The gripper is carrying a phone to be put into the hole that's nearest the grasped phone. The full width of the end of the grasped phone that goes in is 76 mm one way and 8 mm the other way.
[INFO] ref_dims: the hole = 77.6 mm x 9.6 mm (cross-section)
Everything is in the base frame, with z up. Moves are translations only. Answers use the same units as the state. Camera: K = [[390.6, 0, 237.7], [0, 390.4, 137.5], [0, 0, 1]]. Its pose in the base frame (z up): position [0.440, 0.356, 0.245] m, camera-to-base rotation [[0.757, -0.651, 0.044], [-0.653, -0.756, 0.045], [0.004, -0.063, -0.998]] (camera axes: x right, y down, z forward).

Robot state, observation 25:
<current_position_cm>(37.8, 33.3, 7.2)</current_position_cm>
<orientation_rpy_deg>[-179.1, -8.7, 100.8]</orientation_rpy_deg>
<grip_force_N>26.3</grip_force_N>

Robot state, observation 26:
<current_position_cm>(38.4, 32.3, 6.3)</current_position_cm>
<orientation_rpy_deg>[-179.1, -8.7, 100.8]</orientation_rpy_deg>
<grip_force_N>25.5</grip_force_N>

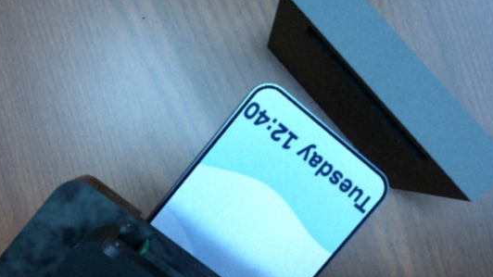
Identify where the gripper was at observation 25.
(37.8, 33.3, 7.2)
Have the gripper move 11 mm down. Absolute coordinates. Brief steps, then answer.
Now at (38.4, 32.3, 6.3)
Move by (0.0, 0.0, -1.1)
x: 38.4 + 0.0 = 38.4
y: 32.3 + 0.0 = 32.3
z: 6.3 - 1.1 = 5.2
So: (38.4, 32.3, 5.2)
